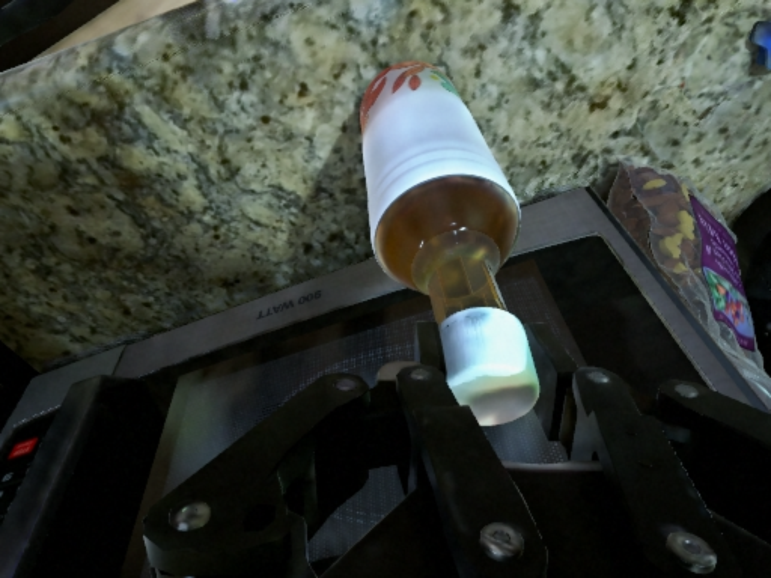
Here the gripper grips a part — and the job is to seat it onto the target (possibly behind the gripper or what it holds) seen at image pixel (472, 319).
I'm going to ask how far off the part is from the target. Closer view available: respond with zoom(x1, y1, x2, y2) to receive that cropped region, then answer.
zoom(400, 270, 560, 430)
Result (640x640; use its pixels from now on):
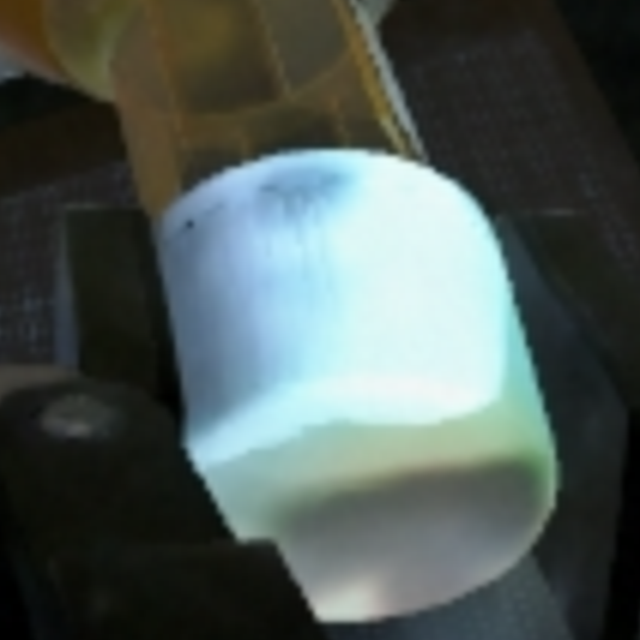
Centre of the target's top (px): [289, 199]
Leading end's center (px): [314, 279]
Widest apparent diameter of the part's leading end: 366 px
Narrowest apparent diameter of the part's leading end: 246 px
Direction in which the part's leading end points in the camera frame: [0.03, -0.66, 0.75]
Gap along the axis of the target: 9.6 mm
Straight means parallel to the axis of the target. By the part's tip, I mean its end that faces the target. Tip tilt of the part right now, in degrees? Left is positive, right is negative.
-6.4°
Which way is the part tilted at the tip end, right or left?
Right
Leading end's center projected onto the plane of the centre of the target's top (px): [289, 199]
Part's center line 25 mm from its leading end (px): [352, 526]
